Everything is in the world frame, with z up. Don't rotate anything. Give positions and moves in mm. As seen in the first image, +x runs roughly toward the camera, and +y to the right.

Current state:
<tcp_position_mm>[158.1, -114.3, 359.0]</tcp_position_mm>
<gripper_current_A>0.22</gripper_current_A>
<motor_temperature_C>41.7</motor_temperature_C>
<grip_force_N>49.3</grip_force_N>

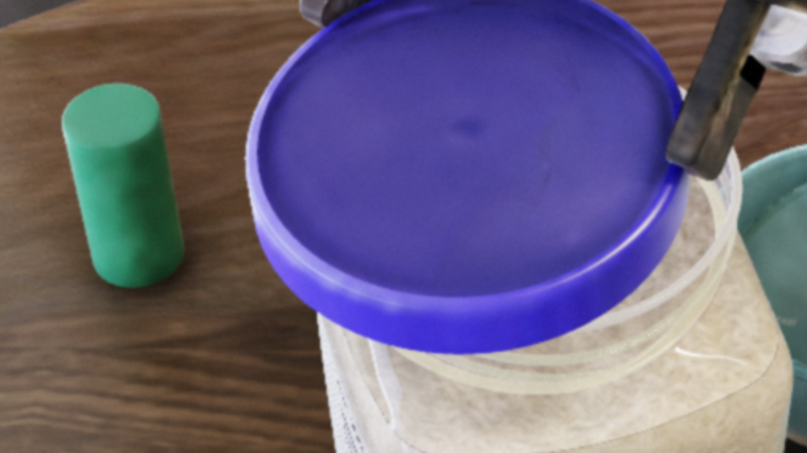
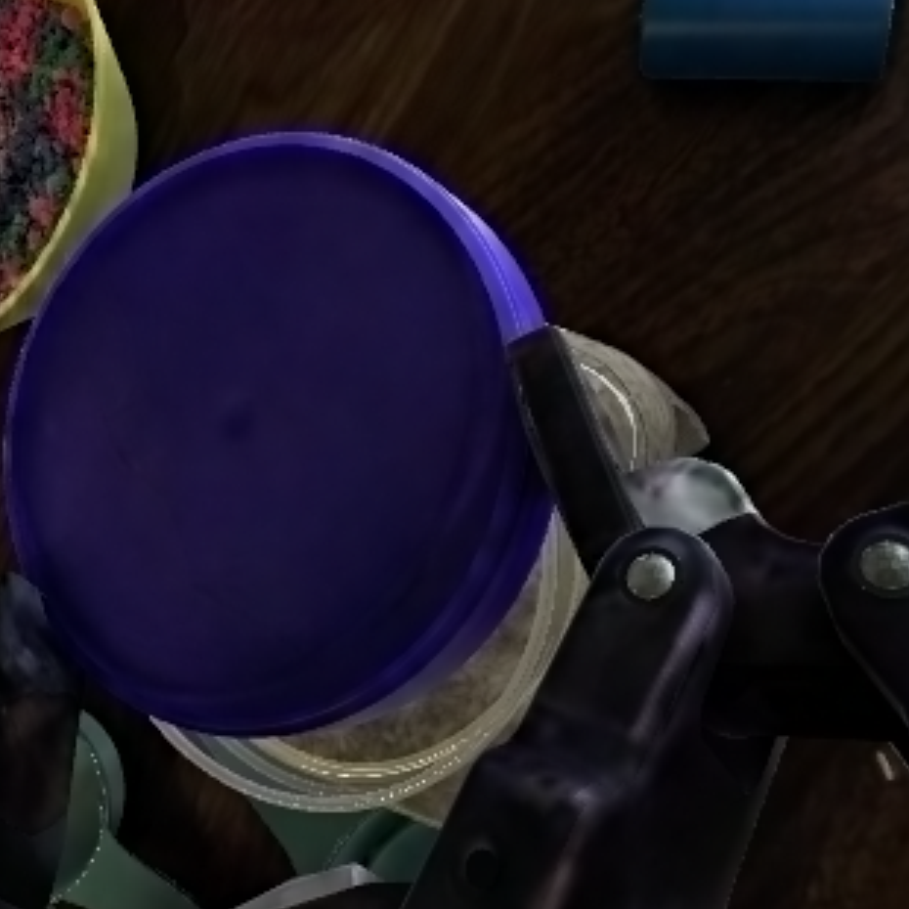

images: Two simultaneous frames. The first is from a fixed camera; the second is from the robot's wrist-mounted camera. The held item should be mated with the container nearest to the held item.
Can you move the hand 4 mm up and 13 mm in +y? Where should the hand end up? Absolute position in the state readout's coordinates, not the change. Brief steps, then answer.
Now at [158.1, -114.3, 359.0]
Move by [0.0, 13.0, 4.0]
x: 158.1 + 0.0 = 158.1
y: -114.3 + 13.0 = -101.3
z: 359.0 + 4.0 = 363.0
So: [158.1, -101.3, 363.0]
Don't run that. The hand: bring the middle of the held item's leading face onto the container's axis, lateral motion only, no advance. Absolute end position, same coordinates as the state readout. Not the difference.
[146.6, -100.1, 359.0]
